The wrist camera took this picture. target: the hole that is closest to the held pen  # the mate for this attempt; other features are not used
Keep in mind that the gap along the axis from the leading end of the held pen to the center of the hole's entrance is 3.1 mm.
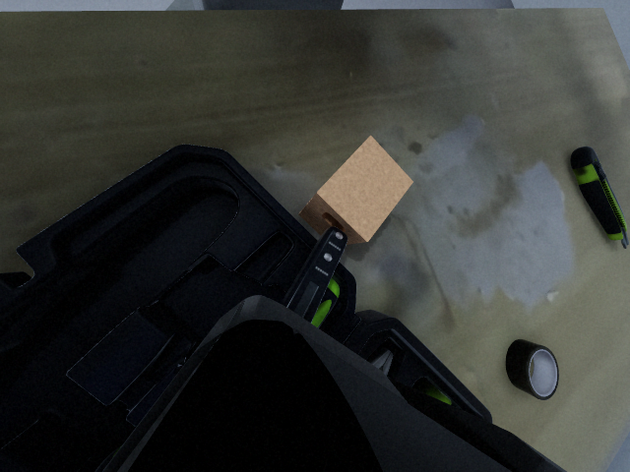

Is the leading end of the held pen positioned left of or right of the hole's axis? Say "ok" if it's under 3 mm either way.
Right
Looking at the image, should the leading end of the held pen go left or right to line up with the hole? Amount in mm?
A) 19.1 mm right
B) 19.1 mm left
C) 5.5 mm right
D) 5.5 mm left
D
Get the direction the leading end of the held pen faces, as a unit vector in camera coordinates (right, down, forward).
[0.47, -0.81, 0.35]
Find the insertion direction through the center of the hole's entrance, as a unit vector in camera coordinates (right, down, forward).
[0.63, -0.73, 0.26]
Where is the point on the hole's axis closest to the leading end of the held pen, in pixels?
[330, 226]
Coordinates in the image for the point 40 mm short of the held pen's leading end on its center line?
[307, 290]
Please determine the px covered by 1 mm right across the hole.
1.6
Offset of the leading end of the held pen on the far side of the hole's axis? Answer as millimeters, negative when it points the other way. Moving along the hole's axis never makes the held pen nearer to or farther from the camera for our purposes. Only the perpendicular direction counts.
-3.2
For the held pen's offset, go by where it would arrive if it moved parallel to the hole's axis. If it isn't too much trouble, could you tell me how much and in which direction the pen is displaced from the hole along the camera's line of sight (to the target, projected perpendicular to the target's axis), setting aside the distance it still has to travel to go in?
3.2 mm toward the camera
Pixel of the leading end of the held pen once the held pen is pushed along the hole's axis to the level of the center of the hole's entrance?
[341, 227]
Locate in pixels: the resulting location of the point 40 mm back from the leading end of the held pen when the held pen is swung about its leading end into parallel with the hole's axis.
[295, 282]
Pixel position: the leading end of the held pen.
[338, 230]
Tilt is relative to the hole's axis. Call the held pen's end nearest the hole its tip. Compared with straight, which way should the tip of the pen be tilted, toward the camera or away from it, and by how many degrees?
Toward the camera, 5°
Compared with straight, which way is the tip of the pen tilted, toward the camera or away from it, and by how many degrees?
Away from the camera, 5°
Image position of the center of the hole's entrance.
[333, 222]
